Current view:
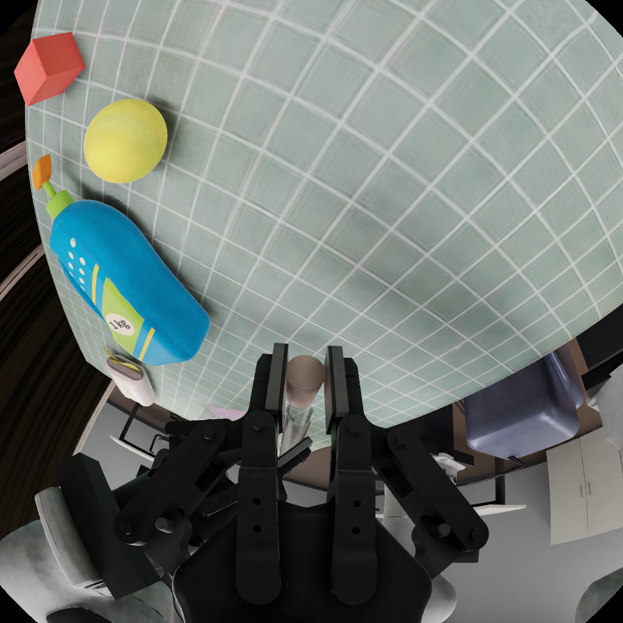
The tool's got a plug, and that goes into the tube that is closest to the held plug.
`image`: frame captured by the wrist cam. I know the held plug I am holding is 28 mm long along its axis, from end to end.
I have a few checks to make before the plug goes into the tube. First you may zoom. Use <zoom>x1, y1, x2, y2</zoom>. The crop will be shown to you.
<zoom>220, 350, 340, 470</zoom>
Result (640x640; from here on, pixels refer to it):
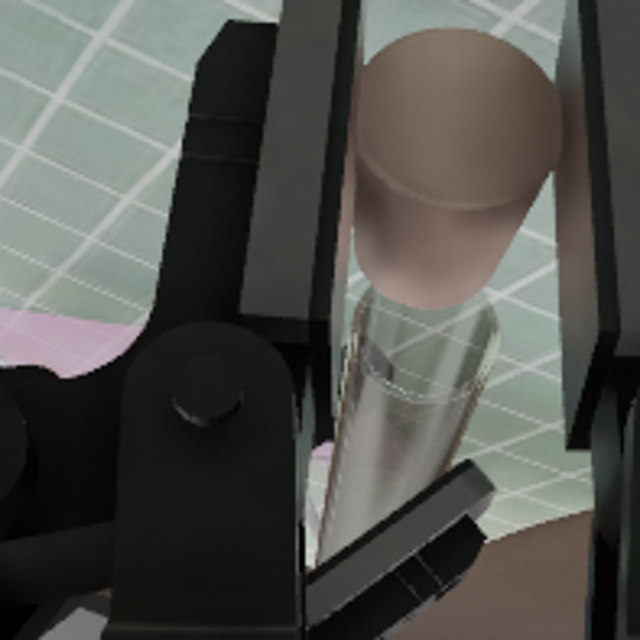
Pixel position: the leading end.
(426, 245)
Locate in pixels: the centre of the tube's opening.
(426, 330)
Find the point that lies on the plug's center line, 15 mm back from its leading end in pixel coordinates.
(442, 178)
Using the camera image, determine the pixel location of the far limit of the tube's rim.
(441, 273)
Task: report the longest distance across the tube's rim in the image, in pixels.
133 px
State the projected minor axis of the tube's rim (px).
120 px
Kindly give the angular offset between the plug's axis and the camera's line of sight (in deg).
26.5°
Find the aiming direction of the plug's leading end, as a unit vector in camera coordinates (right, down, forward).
[-0.14, 0.68, 0.72]
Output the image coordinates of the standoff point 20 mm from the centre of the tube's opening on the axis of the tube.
(442, 271)
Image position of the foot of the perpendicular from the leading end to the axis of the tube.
(458, 214)
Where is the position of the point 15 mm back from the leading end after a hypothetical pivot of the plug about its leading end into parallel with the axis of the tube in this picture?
(441, 183)
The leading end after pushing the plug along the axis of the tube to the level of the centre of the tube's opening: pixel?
(398, 357)
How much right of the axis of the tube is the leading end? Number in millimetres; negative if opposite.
-2
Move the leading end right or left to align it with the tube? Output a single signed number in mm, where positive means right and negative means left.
2
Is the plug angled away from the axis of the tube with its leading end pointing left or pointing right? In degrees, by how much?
0.0°
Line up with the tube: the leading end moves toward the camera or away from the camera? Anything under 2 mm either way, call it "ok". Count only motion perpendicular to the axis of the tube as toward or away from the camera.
away
